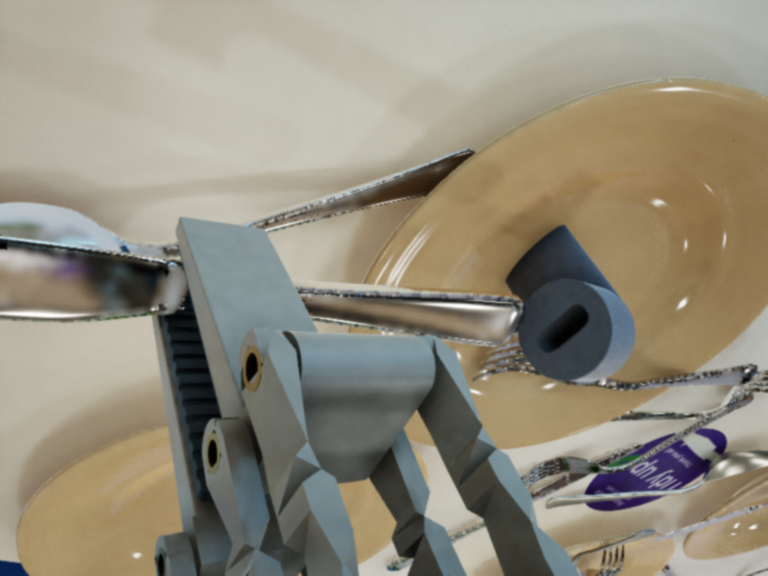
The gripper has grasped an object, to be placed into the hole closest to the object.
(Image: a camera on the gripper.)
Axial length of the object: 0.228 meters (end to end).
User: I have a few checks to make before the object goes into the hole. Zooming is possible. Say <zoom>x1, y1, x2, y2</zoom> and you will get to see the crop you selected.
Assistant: <zoom>340, 90, 700, 450</zoom>
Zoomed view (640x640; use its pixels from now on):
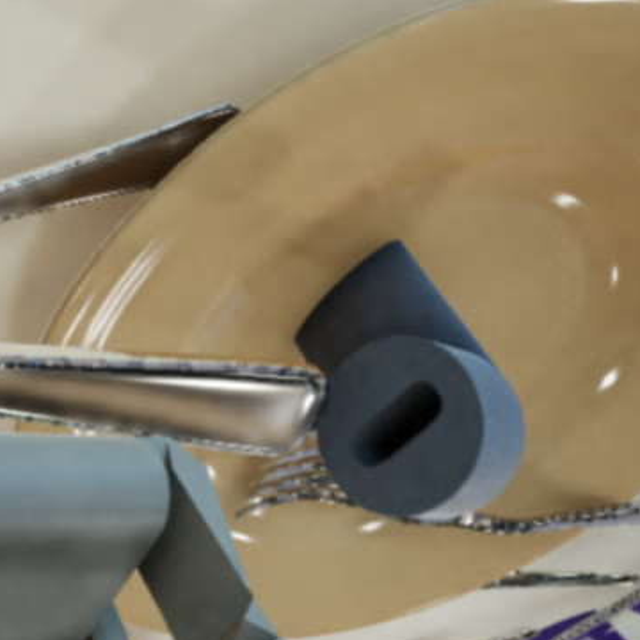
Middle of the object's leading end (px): (317, 413)
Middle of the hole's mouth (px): (395, 425)
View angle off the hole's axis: 27 deg
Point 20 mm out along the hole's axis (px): (346, 418)
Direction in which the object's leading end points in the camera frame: [0.82, 0.11, 0.56]
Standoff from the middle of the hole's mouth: 28.1 mm
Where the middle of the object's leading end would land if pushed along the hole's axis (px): (387, 423)
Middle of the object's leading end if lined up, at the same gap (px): (325, 415)
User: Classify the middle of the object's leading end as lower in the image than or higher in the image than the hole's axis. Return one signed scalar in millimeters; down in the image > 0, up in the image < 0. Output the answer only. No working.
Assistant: -0.1
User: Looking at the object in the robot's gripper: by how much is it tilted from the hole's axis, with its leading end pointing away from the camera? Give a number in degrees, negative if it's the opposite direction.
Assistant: -12
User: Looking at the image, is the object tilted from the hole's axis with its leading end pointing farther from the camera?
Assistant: No
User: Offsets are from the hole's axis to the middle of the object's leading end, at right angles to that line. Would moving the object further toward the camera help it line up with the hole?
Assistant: Yes
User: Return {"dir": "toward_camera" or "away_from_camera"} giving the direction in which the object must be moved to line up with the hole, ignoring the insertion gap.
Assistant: {"dir": "toward_camera"}
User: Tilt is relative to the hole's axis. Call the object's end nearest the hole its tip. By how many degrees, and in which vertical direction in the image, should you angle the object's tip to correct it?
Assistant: 2° down
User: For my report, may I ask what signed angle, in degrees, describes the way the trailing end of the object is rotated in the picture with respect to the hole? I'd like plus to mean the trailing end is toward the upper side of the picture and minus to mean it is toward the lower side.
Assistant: -2°
